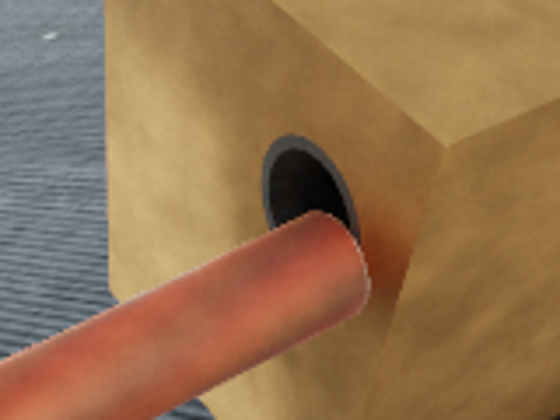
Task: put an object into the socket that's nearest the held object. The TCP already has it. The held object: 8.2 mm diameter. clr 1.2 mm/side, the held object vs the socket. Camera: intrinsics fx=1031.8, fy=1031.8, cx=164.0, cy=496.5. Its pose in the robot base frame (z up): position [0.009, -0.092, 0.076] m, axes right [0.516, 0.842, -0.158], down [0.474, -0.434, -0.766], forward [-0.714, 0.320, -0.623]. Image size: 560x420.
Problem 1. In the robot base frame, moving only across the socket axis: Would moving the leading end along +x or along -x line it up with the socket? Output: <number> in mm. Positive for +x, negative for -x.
-6.9
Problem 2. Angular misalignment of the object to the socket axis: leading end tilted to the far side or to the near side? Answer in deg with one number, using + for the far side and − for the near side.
-6
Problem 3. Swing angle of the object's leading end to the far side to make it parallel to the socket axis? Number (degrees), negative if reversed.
6
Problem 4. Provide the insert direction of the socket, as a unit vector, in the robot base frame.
[0.00, 1.00, 0.00]
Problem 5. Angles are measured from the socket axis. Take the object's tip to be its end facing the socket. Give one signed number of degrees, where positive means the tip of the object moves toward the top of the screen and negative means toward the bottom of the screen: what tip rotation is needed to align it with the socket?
-2
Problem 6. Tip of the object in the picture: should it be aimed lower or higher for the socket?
lower
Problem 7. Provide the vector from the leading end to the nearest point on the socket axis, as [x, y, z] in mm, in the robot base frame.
[-6.9, 0.0, 0.6]
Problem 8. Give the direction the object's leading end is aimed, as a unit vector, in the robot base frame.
[0.07, 0.99, 0.08]
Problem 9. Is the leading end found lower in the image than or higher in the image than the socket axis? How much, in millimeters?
4.1 mm lower
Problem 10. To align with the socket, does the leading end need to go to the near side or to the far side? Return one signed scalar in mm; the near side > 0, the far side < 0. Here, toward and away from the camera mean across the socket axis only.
-5.6
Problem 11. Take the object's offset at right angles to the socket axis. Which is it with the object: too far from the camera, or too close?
Too close to the camera, 5.6 mm.
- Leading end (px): (337, 261)
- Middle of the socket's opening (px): (308, 215)
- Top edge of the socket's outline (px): (282, 151)
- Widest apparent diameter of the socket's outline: 137 px
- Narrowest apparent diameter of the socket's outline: 73 px
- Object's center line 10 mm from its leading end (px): (222, 319)
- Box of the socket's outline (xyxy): [268, 148, 351, 279]
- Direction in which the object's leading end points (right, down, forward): [0.86, -0.46, 0.22]
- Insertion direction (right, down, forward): [0.84, -0.43, 0.32]
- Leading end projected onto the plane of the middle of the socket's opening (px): (365, 248)
